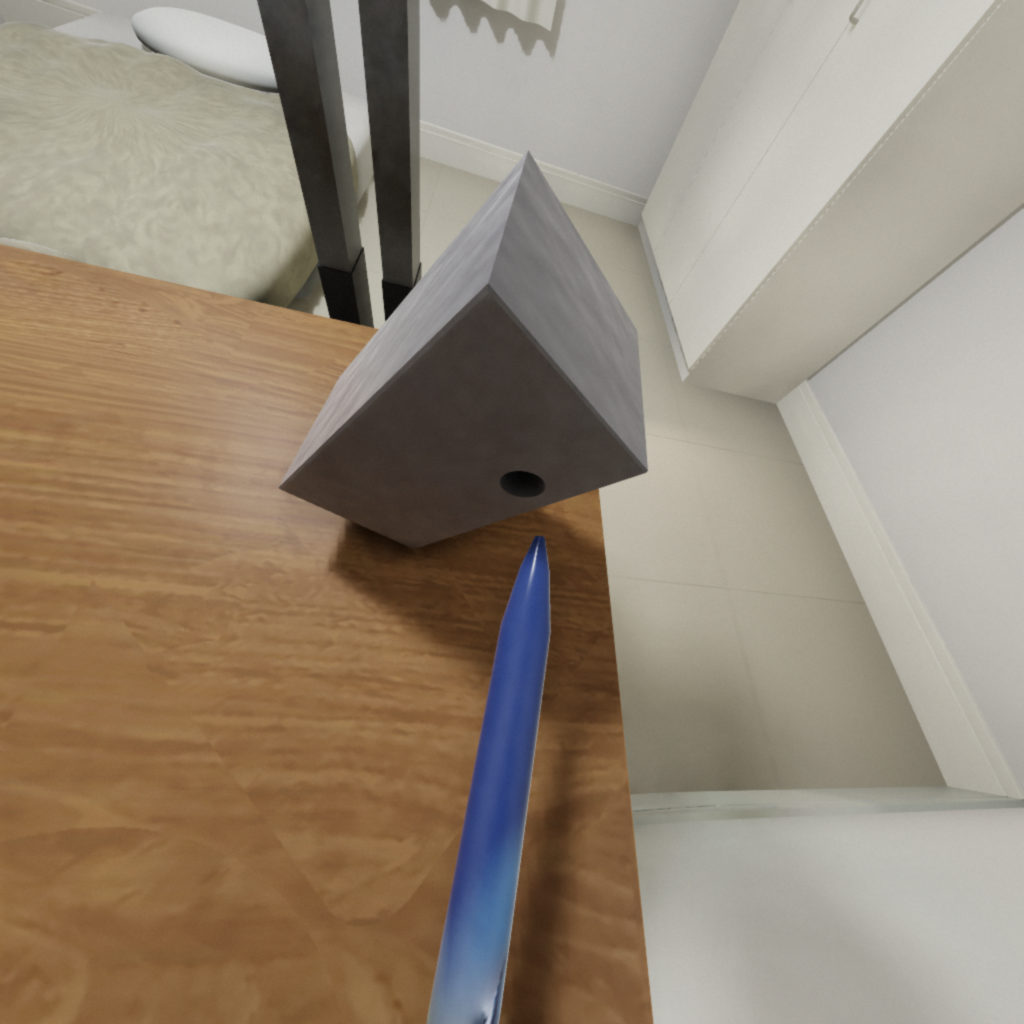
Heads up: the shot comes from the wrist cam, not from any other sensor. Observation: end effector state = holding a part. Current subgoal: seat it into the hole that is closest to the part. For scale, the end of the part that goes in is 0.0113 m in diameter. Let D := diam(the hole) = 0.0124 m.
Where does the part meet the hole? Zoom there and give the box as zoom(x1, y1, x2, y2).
zoom(430, 430, 710, 710)
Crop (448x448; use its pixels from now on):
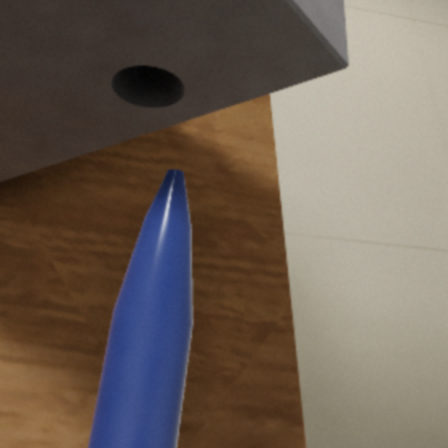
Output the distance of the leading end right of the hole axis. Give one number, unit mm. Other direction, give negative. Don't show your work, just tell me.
6.0
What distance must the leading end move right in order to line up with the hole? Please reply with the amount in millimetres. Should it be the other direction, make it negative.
-6.0
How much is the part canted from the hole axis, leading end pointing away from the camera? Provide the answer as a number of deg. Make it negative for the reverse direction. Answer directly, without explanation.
-12.9
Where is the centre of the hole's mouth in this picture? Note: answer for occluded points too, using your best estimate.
[147, 87]
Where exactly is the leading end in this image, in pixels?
[175, 171]
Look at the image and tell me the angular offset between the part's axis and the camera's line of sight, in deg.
77.2
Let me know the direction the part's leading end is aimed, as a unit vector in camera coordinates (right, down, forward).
[0.18, -0.94, 0.28]
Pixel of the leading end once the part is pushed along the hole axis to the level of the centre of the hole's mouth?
[184, 83]
